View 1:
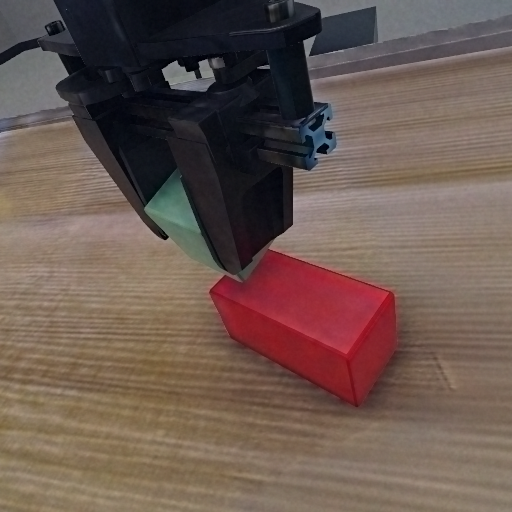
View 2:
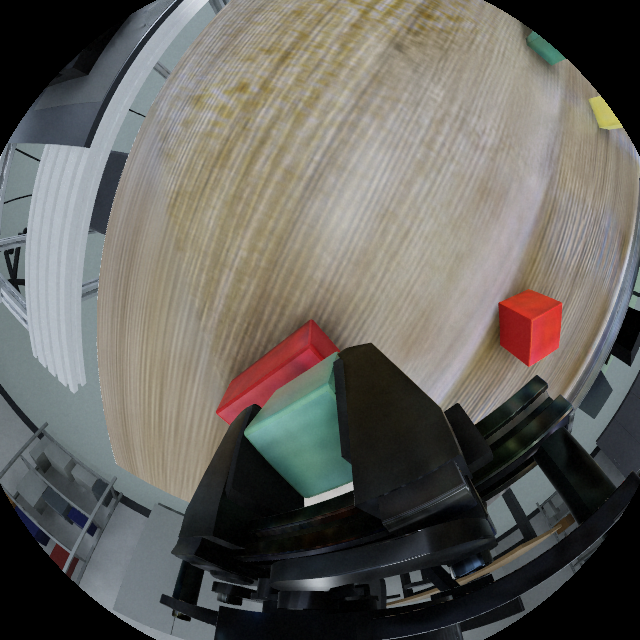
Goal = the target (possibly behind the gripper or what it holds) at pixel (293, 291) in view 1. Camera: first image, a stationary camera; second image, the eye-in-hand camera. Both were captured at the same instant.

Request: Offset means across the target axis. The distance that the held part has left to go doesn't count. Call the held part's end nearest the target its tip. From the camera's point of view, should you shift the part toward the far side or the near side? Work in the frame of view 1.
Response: The near side

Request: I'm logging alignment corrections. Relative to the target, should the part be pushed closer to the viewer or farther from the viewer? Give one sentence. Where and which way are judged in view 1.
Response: It should be pushed closer to the viewer.

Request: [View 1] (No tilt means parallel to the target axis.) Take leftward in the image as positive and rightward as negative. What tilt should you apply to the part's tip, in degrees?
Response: 12°

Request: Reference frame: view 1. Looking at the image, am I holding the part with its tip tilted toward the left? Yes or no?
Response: No

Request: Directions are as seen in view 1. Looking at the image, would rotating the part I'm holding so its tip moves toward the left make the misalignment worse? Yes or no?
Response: No

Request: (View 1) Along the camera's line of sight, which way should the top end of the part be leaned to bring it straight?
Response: Away from the camera

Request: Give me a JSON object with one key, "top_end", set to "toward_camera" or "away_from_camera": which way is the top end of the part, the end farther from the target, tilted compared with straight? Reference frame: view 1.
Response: {"top_end": "toward_camera"}

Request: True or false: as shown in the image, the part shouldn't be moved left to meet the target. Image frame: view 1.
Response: True

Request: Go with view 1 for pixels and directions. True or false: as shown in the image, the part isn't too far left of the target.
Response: False

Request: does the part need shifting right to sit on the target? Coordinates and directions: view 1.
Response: yes

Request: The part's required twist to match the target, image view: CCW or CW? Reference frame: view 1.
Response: CCW
